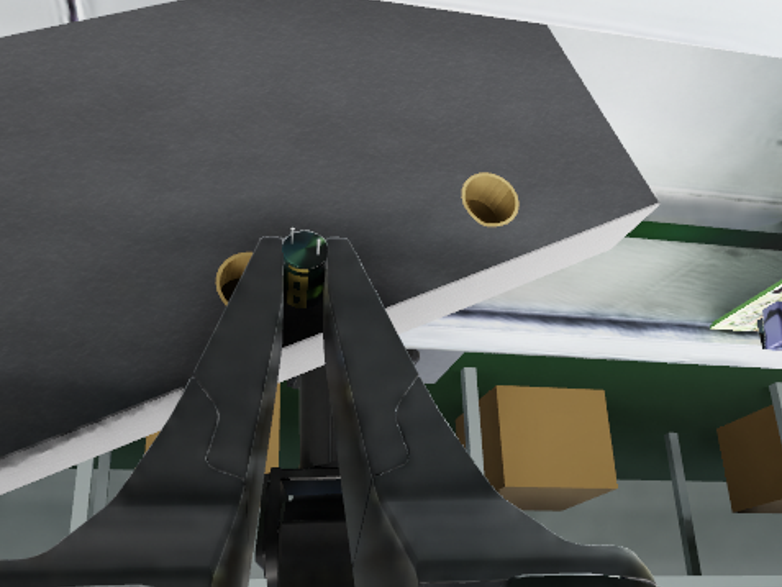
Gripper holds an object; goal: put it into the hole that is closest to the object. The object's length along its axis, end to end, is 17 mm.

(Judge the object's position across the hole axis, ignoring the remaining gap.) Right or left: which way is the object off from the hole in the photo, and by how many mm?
Right, 9.7 mm
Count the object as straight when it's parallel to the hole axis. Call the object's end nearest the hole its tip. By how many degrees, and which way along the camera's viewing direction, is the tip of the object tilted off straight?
8° toward the camera
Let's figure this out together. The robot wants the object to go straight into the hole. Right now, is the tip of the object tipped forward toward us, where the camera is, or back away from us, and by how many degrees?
Forward toward us, 8 degrees.
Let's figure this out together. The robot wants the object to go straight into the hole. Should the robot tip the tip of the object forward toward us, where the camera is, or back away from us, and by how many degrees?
Back away from us, 8 degrees.
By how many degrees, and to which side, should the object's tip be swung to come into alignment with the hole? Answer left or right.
10 degrees, left
